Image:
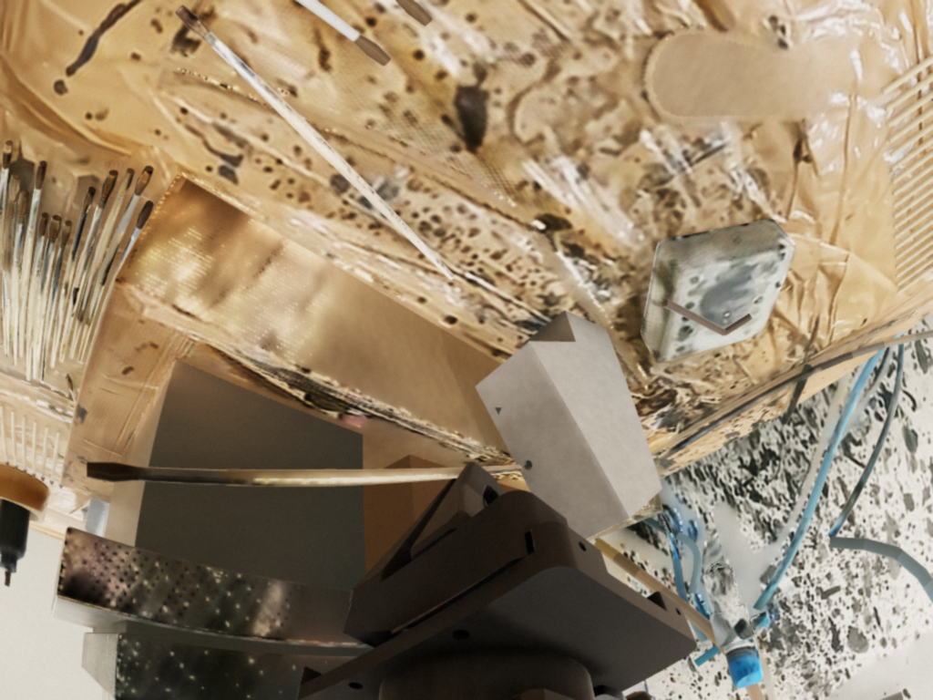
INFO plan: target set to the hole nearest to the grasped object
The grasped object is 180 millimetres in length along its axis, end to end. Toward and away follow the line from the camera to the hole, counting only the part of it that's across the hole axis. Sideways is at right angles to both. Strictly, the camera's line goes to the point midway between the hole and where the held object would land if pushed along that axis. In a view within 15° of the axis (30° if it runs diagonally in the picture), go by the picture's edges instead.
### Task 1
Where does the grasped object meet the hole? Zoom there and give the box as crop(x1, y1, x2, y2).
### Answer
crop(450, 410, 550, 510)
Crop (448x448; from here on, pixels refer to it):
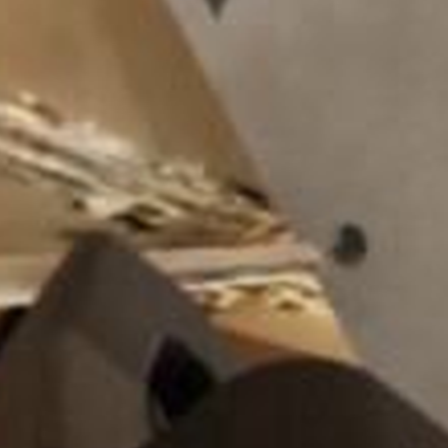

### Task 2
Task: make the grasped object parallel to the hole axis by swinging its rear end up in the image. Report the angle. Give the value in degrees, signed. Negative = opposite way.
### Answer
-10

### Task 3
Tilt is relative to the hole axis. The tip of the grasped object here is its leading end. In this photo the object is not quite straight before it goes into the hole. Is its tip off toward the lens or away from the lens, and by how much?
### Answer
Toward the lens, 2°

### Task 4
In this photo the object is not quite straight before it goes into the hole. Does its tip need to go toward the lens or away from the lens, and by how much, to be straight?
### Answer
Away from the lens, 2°
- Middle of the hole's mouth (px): (347, 245)
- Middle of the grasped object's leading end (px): (314, 259)
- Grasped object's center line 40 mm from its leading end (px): (45, 279)
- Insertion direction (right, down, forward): [0.64, -0.01, 0.77]
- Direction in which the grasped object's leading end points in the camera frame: [0.71, 0.13, 0.69]

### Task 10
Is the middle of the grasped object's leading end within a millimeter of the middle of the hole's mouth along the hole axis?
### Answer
No
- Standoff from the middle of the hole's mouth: 7.3 mm
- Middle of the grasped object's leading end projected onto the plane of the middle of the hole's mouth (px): (350, 245)
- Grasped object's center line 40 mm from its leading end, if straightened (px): (74, 346)
